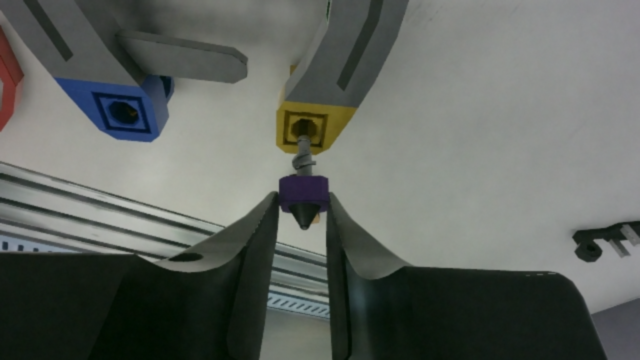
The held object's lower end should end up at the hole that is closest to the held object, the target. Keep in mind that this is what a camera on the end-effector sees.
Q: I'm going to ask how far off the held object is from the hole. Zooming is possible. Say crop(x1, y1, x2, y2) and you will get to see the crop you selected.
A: crop(250, 90, 370, 210)
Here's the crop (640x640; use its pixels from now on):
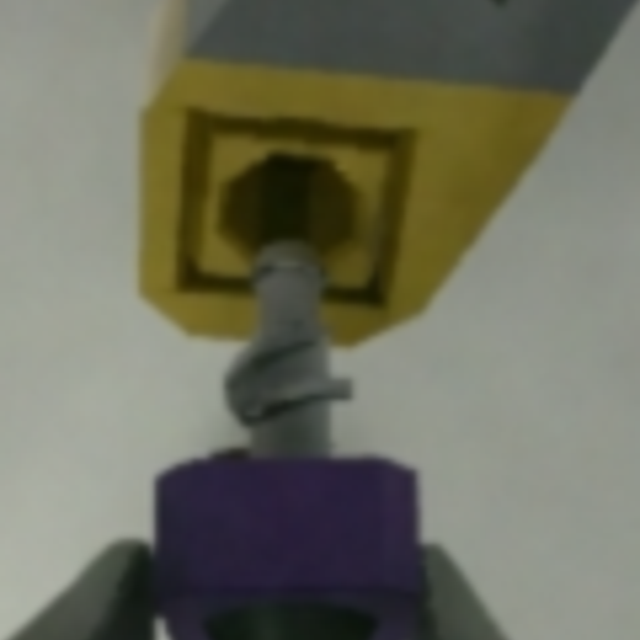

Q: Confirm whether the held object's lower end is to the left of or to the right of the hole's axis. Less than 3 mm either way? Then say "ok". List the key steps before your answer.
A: Leading end at [288, 252], hole at [291, 215]
Gap along the axis ≈ 5.1 mm
Pushed straight in, it lands at [288, 217]
Its miss has a component of 3.3 px to the left
Scale that way ≈ 11.03 px/mm
Offset = 3.3 / 11.03 = 0.3 mm
=> ok

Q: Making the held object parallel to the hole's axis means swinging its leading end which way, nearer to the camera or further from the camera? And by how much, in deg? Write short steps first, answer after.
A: If it were straight, the held object would be seen about 38° from end-on
It's seen about 63° from end-on
Its back end leans 63 - 38 = 25° further from the camera, so its leading end points nearer to the camera
=> 25° further

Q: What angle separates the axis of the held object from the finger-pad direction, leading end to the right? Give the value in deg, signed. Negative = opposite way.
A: -2

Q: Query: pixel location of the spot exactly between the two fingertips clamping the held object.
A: [294, 527]

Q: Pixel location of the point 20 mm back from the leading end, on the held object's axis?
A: [290, 464]

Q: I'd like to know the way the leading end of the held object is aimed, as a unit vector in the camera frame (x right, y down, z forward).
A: [-0.02, -0.94, 0.34]

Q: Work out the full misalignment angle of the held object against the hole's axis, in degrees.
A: 24
